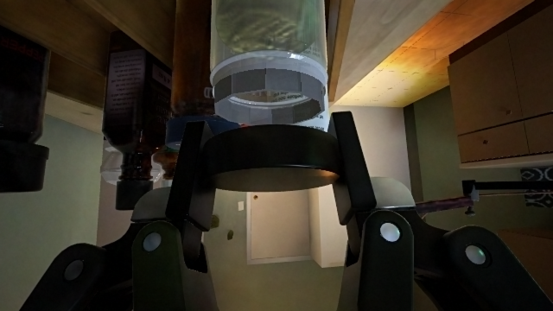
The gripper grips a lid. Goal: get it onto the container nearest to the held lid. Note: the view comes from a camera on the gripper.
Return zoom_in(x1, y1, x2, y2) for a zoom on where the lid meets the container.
zoom_in(130, 0, 360, 230)
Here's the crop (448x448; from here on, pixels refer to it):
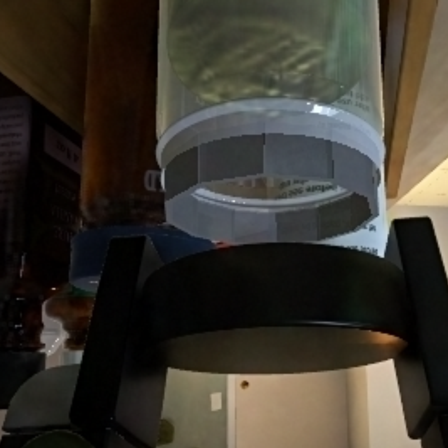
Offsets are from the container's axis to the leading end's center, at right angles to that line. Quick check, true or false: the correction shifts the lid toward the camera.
False
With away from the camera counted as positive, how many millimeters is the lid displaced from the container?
-2.2 mm
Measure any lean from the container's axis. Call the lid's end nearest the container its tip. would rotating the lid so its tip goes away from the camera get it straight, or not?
no
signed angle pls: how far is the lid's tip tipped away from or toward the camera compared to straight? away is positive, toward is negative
+9°
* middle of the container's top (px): [272, 218]
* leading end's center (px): [275, 294]
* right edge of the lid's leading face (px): [401, 291]
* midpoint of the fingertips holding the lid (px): [274, 248]
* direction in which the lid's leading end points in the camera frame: [-0.04, -0.96, 0.29]
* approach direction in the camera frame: [-0.02, -0.99, 0.13]
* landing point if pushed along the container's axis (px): [274, 215]
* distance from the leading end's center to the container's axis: 2.3 mm
